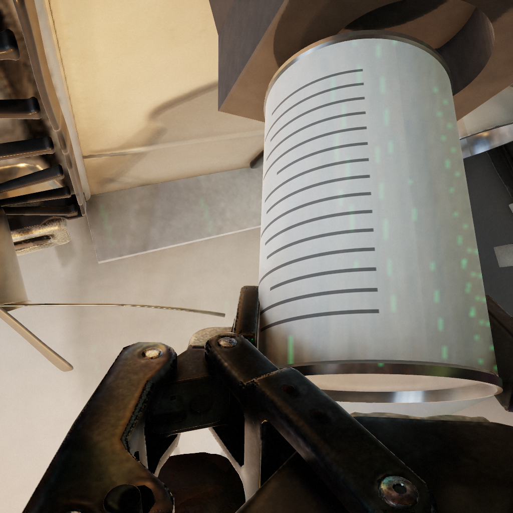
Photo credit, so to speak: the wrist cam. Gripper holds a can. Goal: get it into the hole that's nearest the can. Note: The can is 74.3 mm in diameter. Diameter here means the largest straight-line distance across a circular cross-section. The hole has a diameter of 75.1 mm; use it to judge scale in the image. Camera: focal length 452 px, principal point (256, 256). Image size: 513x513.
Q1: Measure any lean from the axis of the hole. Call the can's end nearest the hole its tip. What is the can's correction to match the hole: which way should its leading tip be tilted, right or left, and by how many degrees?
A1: Left, 1.7 degrees
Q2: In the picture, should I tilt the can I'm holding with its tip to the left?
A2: Yes
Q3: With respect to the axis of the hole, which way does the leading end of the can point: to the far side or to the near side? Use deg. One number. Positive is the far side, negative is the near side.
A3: 6.2
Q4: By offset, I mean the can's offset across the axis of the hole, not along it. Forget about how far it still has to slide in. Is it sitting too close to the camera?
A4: Yes
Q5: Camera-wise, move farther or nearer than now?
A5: Farther
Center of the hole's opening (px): (399, 68)
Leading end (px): (354, 106)
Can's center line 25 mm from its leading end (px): (357, 157)
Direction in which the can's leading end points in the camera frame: [0.04, -0.92, 0.39]
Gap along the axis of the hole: 24 mm
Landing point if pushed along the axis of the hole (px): (349, 58)
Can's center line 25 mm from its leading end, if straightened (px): (359, 160)
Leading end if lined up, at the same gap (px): (406, 115)
